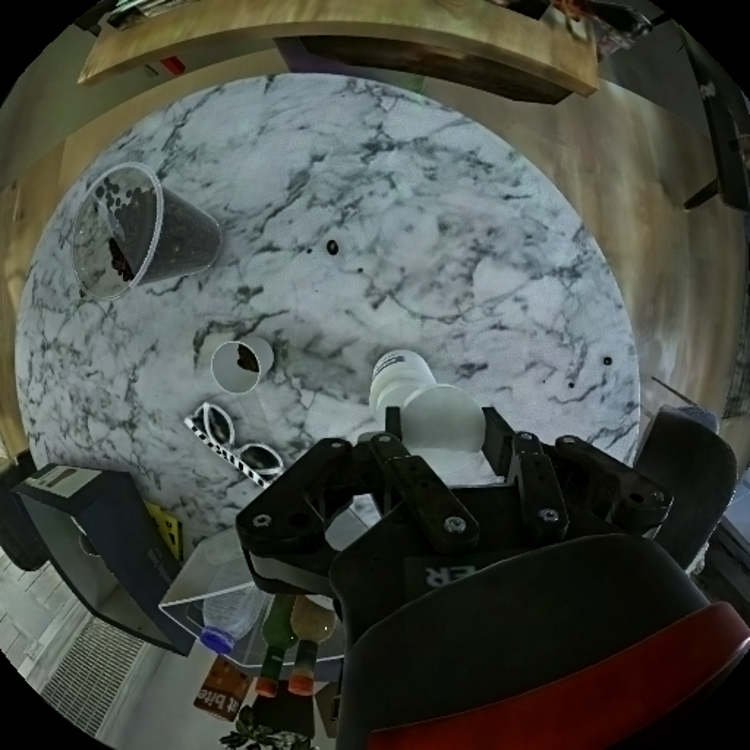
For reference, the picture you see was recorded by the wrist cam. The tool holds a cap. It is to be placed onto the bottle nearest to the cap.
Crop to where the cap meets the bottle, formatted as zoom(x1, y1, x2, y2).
zoom(350, 290, 540, 480)
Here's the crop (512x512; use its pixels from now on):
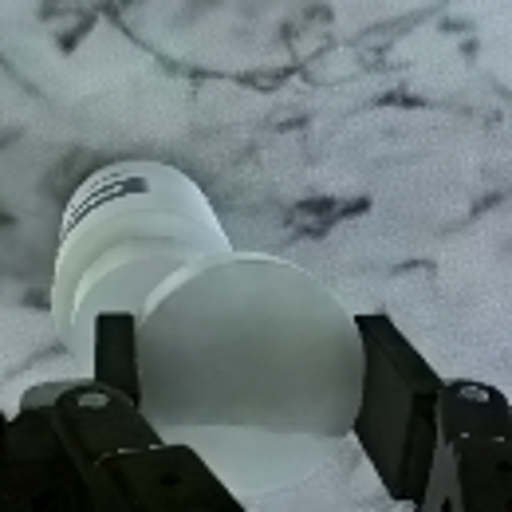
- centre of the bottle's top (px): (155, 337)
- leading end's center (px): (237, 366)
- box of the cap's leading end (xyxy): [121, 251, 348, 473]
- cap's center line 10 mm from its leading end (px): (246, 379)
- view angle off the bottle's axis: 23°
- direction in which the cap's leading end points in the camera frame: [0.03, -0.09, 1.00]
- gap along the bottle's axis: 0.035 m
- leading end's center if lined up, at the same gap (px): (167, 402)
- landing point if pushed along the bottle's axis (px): (215, 305)
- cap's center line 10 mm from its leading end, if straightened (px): (245, 387)
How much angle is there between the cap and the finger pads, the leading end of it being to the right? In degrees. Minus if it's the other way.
0
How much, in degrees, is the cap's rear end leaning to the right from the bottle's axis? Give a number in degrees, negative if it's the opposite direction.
3
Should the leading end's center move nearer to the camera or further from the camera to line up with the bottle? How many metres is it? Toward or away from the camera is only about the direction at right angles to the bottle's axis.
further, 0.004 m
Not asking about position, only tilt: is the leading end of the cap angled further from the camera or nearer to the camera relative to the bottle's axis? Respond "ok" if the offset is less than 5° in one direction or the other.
further
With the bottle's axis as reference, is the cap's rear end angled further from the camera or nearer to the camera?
nearer
